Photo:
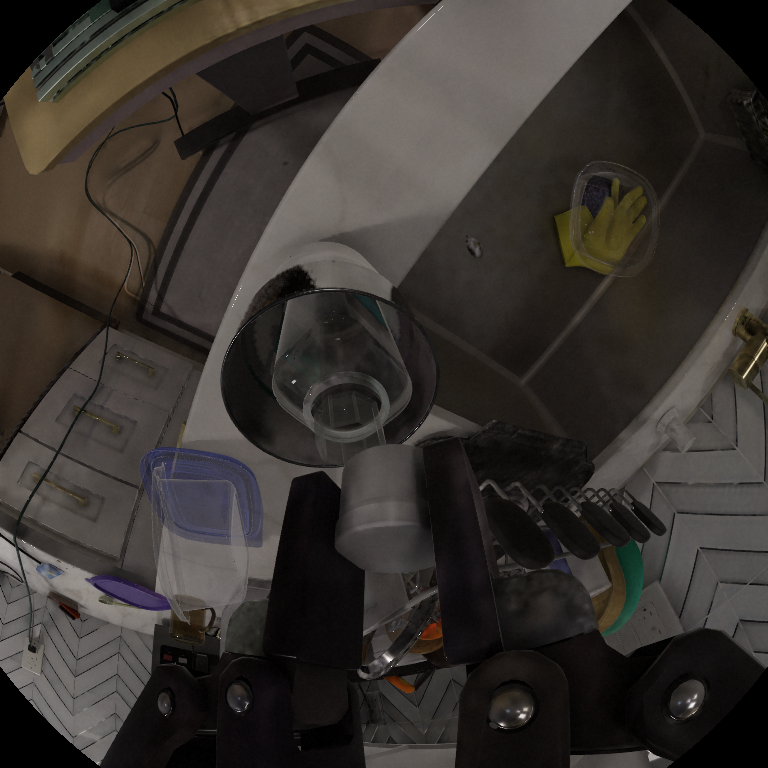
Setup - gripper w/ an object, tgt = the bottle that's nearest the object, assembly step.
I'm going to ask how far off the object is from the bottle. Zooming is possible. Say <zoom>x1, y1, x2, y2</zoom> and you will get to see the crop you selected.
<zoom>240, 360, 460, 580</zoom>
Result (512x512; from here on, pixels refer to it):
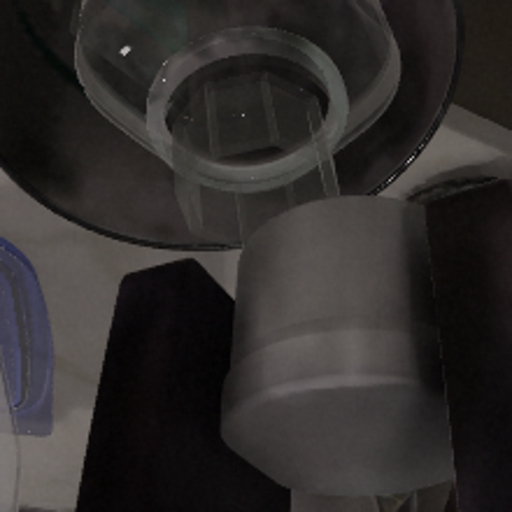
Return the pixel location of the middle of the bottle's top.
(259, 198)
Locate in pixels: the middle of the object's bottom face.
(357, 274)
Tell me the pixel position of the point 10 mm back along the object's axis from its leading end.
(359, 361)
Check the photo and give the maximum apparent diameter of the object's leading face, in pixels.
238
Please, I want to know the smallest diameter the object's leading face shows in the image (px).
144
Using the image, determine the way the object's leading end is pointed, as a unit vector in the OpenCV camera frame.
[0.00, -0.59, 0.81]
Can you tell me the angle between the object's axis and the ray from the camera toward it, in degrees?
52.4
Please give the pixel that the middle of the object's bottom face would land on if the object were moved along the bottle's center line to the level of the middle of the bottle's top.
(335, 187)
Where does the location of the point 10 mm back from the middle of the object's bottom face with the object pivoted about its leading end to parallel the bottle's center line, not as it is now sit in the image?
(379, 360)
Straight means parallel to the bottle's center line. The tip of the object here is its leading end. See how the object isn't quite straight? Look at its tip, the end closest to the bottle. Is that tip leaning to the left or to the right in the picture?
Right
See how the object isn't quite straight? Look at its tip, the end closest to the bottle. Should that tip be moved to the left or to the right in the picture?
Left
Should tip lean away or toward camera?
toward
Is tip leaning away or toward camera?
away
